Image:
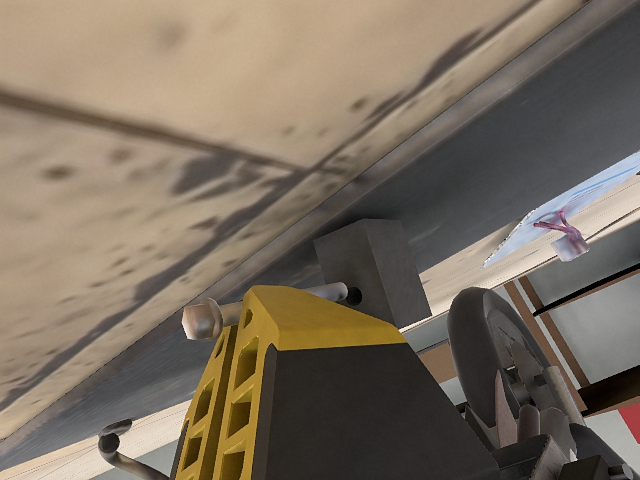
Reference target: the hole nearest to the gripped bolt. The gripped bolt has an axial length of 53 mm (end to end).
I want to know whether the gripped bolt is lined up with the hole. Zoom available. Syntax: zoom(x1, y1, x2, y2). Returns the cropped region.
zoom(280, 230, 380, 330)
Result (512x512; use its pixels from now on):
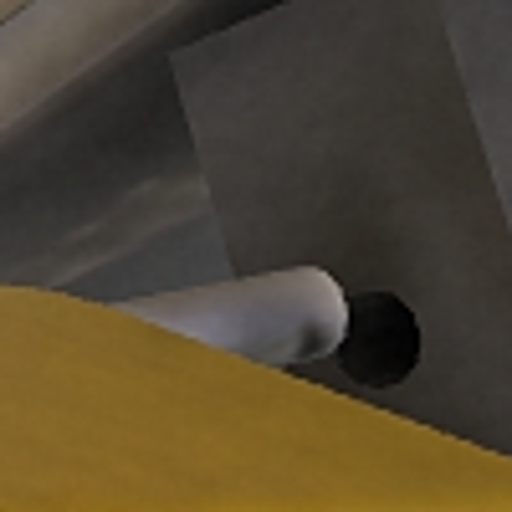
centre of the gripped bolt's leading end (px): (311, 311)
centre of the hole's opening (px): (375, 339)
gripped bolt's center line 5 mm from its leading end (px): (254, 324)
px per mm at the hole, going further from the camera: 13.2
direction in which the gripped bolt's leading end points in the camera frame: [0.74, -0.08, 0.67]
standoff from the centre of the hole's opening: 6 mm
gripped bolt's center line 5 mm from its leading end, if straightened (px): (269, 320)
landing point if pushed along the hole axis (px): (360, 301)

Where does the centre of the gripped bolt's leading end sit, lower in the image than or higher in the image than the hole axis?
higher

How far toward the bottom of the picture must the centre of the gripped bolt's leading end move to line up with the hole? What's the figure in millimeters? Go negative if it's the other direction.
3

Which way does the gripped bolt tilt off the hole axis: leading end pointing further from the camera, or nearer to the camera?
nearer

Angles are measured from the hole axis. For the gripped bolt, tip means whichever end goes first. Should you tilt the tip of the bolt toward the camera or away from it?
away

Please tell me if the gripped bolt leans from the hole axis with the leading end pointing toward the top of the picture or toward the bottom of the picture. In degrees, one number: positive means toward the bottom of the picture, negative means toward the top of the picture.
0

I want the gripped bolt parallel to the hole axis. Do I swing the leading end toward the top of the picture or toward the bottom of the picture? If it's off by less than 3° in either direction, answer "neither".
neither

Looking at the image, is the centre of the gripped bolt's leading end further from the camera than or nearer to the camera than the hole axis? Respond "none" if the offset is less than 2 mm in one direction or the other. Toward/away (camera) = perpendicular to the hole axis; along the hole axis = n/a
none
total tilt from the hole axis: 14°
